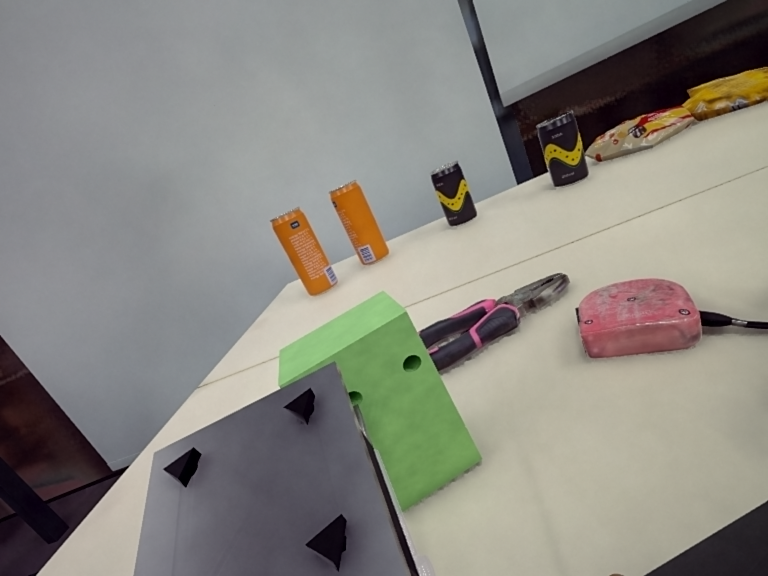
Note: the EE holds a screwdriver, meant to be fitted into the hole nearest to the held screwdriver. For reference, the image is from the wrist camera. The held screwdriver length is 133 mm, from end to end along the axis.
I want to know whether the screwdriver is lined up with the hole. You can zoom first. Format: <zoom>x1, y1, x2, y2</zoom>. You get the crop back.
<zoom>310, 350, 410, 450</zoom>
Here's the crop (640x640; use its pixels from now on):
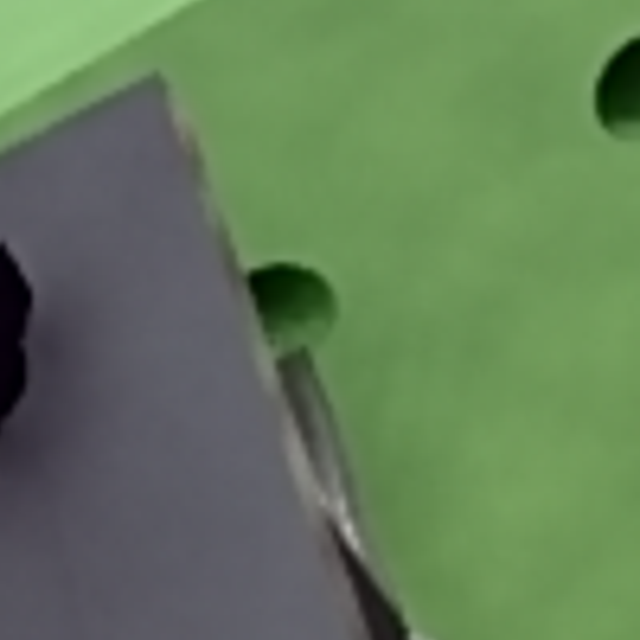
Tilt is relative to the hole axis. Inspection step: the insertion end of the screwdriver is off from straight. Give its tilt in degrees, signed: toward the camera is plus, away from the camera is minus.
22°
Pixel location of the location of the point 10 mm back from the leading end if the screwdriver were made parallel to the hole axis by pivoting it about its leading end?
(313, 439)
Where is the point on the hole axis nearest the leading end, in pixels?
(286, 356)
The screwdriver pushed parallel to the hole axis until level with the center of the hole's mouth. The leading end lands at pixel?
(272, 321)
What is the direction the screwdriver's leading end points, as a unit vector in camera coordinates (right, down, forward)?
[-0.34, -0.53, 0.78]
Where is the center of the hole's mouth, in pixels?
(273, 320)
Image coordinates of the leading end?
(284, 357)
